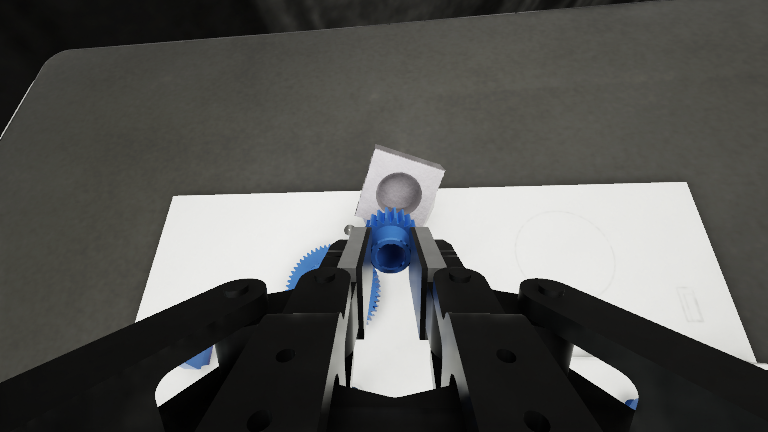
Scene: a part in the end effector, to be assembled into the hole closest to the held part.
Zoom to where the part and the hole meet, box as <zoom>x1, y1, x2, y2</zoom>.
<zoom>350, 120, 490, 260</zoom>
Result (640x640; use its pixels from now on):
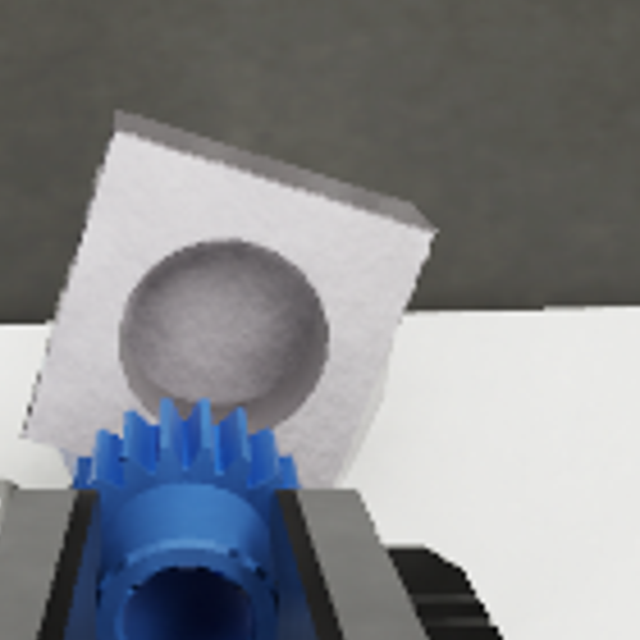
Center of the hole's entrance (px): [223, 342]
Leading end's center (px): [185, 506]
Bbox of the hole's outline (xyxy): [118, 239, 328, 440]
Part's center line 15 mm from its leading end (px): [187, 591]
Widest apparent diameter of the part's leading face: 239 px
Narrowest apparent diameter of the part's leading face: 210 px
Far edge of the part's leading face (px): [195, 608]
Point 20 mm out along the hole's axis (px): [232, 402]
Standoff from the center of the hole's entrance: 28.1 mm
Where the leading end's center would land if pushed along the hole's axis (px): [180, 406]
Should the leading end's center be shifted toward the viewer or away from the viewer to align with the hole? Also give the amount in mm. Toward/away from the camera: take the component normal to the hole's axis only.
7.0 mm toward
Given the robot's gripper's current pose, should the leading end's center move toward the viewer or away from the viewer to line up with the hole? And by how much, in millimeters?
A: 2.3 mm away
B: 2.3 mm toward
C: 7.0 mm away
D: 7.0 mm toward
D
